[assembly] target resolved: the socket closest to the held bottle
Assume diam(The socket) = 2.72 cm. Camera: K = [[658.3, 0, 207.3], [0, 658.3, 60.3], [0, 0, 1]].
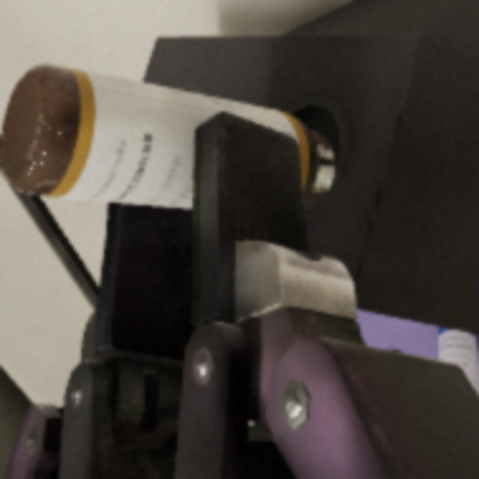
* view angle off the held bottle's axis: 45°
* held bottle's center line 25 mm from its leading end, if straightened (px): (224, 139)
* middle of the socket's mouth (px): (303, 152)
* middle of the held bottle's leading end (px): (306, 167)
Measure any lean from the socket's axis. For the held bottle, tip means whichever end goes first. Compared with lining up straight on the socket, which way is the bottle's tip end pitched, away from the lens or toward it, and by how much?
Away from the lens, 5°
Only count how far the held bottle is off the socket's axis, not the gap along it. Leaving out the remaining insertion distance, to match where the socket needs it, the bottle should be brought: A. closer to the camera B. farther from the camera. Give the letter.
B
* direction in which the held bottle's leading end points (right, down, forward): [0.79, 0.20, 0.58]
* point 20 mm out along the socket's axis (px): (246, 132)
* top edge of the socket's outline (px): (318, 105)
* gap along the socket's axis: 11.9 mm
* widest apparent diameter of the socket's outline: 100 px
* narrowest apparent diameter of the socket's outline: 65 px
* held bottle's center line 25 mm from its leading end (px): (225, 155)
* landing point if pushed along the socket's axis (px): (341, 179)
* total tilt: 9°
